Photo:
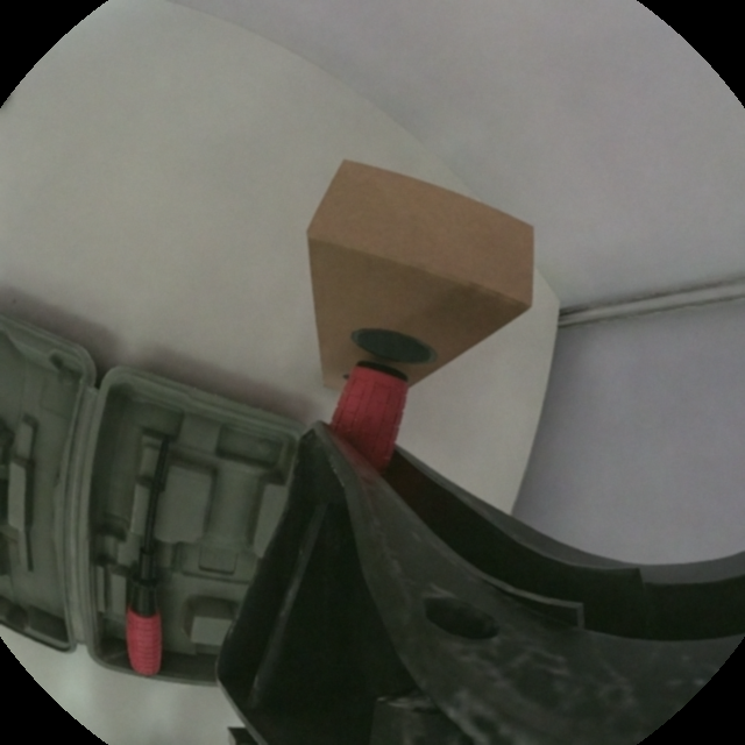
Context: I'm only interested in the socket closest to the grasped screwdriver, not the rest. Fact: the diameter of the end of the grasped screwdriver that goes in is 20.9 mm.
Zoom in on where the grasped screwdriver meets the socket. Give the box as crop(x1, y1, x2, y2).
crop(310, 320, 480, 490)
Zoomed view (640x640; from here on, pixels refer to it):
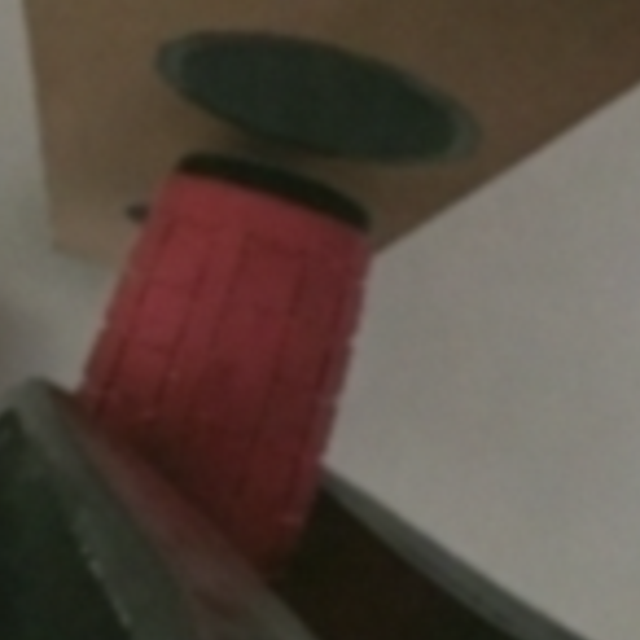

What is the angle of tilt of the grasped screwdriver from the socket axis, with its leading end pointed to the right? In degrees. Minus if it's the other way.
3

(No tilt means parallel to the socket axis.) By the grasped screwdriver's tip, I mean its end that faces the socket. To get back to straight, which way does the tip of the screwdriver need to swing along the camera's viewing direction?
Away from the camera

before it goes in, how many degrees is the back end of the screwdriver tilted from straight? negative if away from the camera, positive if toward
-7°

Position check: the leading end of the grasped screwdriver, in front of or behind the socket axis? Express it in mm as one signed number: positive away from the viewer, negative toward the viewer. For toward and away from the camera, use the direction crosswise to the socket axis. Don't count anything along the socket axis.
11.1

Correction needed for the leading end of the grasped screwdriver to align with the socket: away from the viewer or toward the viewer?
toward

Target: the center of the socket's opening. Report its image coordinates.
(316, 105)

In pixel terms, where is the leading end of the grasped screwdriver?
(281, 171)

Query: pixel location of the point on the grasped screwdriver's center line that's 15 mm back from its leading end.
(227, 339)

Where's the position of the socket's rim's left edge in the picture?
(177, 68)

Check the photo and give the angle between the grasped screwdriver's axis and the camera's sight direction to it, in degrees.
82°

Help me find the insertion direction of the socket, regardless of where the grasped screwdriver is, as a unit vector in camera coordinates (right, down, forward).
[0.26, -0.94, 0.23]

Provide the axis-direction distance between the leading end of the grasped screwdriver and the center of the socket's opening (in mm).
2.9 mm

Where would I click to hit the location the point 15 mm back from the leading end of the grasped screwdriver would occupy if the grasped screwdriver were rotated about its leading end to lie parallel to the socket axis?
(236, 340)

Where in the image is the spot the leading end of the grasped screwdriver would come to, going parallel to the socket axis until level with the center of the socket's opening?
(290, 140)
